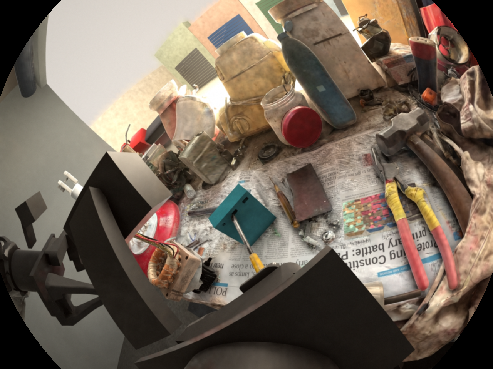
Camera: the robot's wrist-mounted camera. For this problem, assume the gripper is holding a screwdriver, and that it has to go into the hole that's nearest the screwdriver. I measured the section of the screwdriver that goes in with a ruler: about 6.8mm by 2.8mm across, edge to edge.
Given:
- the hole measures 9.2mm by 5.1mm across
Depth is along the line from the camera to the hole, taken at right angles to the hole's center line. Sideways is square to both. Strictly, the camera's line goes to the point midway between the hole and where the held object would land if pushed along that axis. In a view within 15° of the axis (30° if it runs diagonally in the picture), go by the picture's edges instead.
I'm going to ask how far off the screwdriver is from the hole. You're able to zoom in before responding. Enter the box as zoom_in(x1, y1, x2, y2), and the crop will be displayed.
zoom_in(180, 190, 280, 290)
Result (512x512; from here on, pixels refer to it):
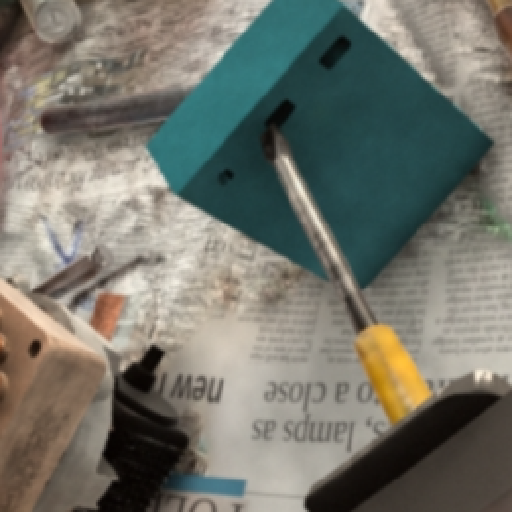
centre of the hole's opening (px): (279, 116)
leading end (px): (266, 130)
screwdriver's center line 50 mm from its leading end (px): (340, 260)
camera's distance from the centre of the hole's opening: 23.8 cm
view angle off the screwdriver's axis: 40.0°
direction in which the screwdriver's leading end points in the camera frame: [-0.37, -0.43, 0.82]
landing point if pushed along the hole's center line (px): (263, 126)
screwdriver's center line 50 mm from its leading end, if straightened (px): (365, 244)
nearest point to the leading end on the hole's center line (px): (283, 119)
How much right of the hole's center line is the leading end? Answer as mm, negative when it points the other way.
-4.9
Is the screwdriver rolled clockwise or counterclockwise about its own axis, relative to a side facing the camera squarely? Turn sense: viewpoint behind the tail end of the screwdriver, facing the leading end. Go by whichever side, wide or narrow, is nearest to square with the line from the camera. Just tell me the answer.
counterclockwise
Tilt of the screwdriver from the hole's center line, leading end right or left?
right
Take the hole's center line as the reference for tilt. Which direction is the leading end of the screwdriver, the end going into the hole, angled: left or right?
right
